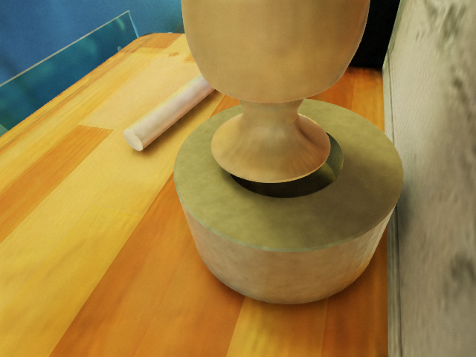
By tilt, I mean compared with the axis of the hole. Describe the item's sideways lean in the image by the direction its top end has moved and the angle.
Right, 2°
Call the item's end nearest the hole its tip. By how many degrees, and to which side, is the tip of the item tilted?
2° to the left
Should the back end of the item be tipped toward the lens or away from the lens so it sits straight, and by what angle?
Toward the lens, 3°
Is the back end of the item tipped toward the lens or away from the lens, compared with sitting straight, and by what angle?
Away from the lens, 3°
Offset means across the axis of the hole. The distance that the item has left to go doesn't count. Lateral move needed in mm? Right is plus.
4.9 mm
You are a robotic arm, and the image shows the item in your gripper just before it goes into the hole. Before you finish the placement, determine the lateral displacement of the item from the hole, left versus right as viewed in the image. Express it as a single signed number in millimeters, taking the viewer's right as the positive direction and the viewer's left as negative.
-4.9 mm
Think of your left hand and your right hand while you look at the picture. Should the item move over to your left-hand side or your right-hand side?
It should move over to the right-hand side.
